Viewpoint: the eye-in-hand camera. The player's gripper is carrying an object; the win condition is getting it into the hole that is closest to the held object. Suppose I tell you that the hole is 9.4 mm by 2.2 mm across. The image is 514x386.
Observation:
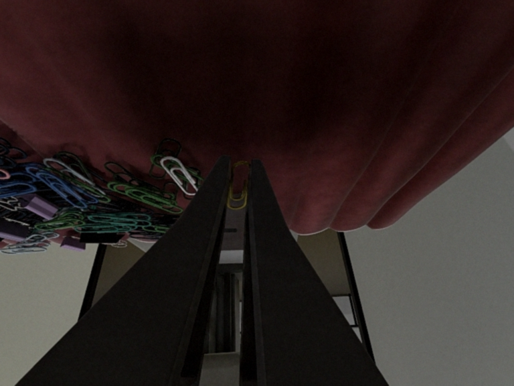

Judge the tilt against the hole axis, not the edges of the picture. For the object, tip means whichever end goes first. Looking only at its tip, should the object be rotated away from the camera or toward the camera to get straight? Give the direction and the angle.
Away from the camera, 4°
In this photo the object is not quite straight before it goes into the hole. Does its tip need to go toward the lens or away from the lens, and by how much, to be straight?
Away from the lens, 4°
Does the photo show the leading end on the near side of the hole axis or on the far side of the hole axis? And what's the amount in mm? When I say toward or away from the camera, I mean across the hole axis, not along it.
0 mm
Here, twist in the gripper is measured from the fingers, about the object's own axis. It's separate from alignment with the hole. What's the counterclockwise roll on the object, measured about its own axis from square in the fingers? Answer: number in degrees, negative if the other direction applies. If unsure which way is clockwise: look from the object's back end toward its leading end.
10
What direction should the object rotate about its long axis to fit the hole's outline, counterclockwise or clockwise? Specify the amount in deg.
clockwise, 5 degrees
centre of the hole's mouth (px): (227, 230)
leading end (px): (236, 208)
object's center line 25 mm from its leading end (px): (239, 170)
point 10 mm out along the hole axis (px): (227, 222)
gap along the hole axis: 24 mm
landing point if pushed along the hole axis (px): (234, 230)
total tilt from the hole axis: 4 degrees
